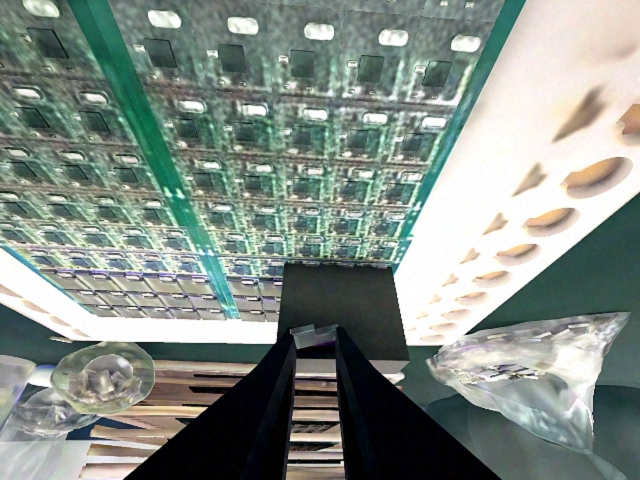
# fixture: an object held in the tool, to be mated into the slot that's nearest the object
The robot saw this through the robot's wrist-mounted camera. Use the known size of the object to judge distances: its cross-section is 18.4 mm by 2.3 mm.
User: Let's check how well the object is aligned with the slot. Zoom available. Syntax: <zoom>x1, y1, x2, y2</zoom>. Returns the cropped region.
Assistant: <zoom>260, 290, 360, 390</zoom>
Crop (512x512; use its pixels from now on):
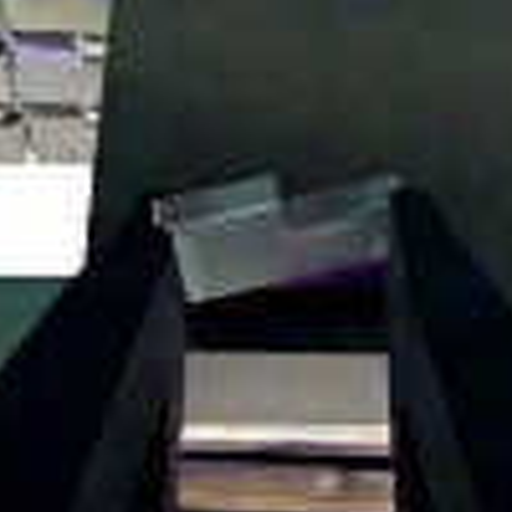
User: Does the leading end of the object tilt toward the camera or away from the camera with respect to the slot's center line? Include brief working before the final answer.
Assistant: If it were straight, the object would be seen about 19° from end-on
It's seen about 15° from end-on
Its rear end leans 19 - 15 = 4° toward the camera, so its leading end points away from the camera
Final answer: Away
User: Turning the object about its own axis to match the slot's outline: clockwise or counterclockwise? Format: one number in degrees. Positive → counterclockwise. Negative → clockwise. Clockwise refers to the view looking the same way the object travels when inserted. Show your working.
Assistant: Across its leading end, its midline runs from [177, 292] to [393, 242]
Matched to the slot, that would run from [176, 266] to [396, 267]
So it's rolled about 13° counterclockwise
Final answer: -13
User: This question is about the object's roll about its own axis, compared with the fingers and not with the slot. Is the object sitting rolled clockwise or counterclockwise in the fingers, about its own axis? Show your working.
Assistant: Across its leading end, its midline runs from [177, 292] to [393, 242]
Square in the fingers, that would run from [176, 267] to [396, 266]
So it's rolled about 12° counterclockwise
Final answer: Counterclockwise
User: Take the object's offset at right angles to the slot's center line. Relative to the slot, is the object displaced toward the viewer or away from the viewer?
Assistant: Toward the viewer
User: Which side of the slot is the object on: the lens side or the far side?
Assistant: the lens side
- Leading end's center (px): [286, 266]
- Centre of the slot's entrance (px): [303, 282]
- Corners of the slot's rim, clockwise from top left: [181, 243], [425, 249], [428, 321], [176, 316]
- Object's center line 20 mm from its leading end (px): [282, 189]
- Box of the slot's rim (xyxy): [176, 243, 428, 321]
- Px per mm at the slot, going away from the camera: 11.2
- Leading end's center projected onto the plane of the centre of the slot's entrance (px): [280, 309]
